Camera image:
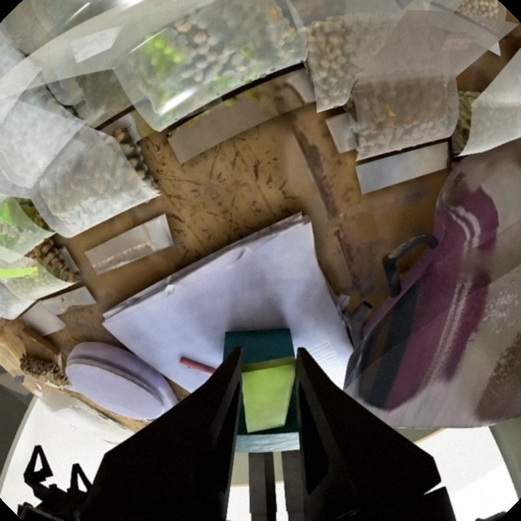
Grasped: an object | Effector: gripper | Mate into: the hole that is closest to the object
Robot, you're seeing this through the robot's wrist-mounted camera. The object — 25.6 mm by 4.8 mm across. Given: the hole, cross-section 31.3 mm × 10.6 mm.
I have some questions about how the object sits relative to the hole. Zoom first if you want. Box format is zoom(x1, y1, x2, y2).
zoom(190, 350, 310, 470)
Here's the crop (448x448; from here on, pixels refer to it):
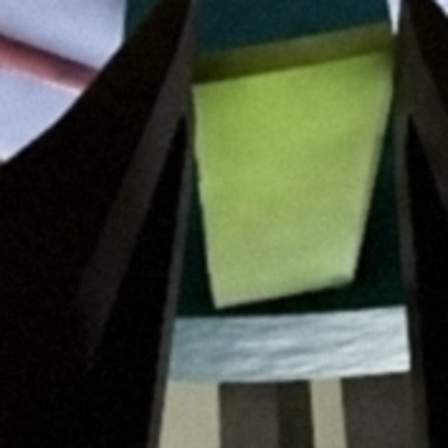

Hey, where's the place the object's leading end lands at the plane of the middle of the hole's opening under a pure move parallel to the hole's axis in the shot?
(281, 286)

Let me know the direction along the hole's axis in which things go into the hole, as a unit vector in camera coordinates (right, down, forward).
[0.01, 0.87, 0.50]

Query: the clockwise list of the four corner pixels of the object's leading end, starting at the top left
(210, 286), (345, 260), (352, 281), (215, 308)

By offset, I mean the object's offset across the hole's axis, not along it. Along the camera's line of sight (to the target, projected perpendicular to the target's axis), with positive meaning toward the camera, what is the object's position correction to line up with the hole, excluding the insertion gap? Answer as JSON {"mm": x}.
{"mm": -4.3}

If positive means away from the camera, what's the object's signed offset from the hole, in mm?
-4.3 mm

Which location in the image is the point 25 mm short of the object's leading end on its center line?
(284, 230)

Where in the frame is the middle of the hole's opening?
(293, 266)

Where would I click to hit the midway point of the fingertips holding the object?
(297, 25)

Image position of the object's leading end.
(281, 284)

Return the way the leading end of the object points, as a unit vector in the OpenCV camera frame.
[0.00, 0.87, 0.49]

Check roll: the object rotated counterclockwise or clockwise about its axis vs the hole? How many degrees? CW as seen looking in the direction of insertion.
Counterclockwise, 10°

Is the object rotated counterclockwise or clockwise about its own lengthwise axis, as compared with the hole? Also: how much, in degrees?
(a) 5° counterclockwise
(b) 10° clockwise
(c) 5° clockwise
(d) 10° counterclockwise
d

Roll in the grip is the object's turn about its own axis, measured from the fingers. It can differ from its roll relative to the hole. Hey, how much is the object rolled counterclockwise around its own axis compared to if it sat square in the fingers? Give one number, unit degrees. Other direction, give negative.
+14

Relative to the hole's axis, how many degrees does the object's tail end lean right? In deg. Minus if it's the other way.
+1

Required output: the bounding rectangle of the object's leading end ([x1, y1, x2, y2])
[210, 260, 352, 308]

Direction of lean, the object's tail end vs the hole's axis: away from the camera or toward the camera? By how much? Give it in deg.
Away, 1°

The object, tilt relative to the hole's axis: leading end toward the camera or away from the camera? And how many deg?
Toward, 1°
